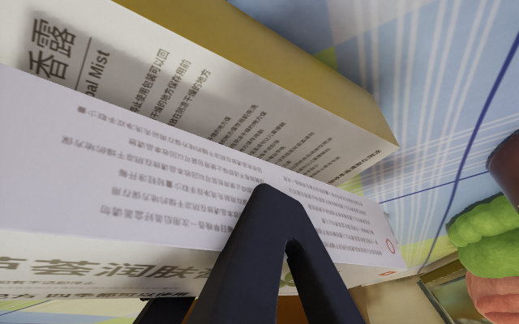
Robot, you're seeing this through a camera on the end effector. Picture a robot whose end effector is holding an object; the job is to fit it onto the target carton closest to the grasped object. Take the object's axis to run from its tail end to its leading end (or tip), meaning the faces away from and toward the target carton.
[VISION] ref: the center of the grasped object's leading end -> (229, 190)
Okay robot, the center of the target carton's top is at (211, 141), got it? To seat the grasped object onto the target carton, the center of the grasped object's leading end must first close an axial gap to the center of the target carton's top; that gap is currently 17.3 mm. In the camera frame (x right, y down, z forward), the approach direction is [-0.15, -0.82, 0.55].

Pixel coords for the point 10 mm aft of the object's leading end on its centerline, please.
(232, 219)

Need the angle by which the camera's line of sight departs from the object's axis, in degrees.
61 degrees

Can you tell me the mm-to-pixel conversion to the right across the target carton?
3.0

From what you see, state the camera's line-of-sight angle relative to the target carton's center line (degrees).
51 degrees

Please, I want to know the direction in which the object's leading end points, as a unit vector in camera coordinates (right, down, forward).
[-0.16, -0.82, 0.56]

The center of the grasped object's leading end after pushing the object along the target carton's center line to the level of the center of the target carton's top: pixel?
(224, 146)

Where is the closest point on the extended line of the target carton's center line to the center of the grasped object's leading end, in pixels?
(214, 186)

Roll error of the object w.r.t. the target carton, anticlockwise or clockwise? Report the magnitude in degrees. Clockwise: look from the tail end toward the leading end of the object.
Clockwise, 4 degrees

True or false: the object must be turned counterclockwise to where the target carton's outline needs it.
True

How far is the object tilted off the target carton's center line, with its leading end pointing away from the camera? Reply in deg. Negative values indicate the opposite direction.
0

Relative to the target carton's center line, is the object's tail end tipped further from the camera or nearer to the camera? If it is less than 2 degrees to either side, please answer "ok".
ok

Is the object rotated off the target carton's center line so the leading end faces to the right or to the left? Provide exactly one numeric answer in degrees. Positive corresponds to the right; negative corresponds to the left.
-1

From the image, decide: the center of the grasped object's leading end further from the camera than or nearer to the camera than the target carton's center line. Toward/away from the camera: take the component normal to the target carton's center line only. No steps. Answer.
Further

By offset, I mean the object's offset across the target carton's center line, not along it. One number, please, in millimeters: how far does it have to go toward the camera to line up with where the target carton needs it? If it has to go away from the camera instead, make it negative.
+3 mm

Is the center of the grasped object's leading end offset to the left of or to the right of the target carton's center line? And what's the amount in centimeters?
Right, 0.4 cm

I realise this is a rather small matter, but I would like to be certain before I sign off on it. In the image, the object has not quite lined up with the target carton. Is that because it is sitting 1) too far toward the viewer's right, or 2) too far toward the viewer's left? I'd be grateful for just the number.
1

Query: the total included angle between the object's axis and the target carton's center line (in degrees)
1 degree
